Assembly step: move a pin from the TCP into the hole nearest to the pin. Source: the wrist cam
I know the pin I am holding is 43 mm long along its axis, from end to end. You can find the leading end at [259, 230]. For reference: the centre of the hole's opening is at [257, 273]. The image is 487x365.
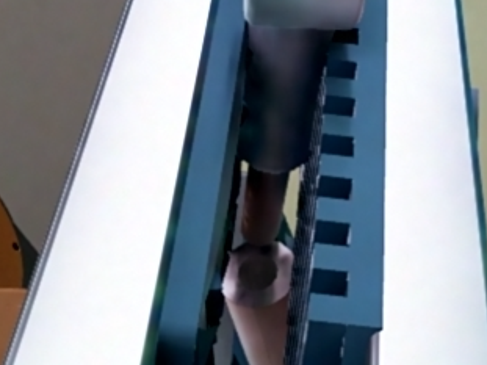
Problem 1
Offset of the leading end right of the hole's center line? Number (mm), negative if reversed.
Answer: +0.9
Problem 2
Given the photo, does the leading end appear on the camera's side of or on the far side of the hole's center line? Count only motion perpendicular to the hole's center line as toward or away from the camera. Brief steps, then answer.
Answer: Leading end at [259, 230], hole at [257, 273]
Gap along the axis ≈ 0.6 mm
Pushed straight in, it lands at [260, 234]
Its miss has a component of 37.7 px away from the camera
Scale that way ≈ 10.64 px/mm
Offset = 37.7 / 10.64 = 3.5 mm
=> far side
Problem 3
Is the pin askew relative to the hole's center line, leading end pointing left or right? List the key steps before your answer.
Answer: Leading end at [259, 230]
30 mm back along its center line: [293, 19]
If it were straight, that would be at [207, 8]
The difference has a component of 80.0 px right
At about 14.72 px/mm, that's 80.0 / 14.72 = 5.4 mm
Its rear end leans asin(5.4 / 30) = 10° that way, so its leading end points left
=> left
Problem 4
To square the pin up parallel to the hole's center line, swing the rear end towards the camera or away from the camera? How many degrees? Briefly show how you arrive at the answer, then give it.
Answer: Leading end at [259, 230]
30 mm back along its center line: [293, 19]
If it were straight, that would be at [207, 8]
The difference has a component of 24.9 px towards the camera
At about 11.48 px/mm, that's 24.9 / 11.48 = 2.2 mm
Its rear end leans asin(2.2 / 30) = 4° that way, so its leading end points away from the camera
=> 4° away
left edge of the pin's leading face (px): [239, 233]
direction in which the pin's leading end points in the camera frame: [-0.15, 0.62, 0.77]
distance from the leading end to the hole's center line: 3.7 mm
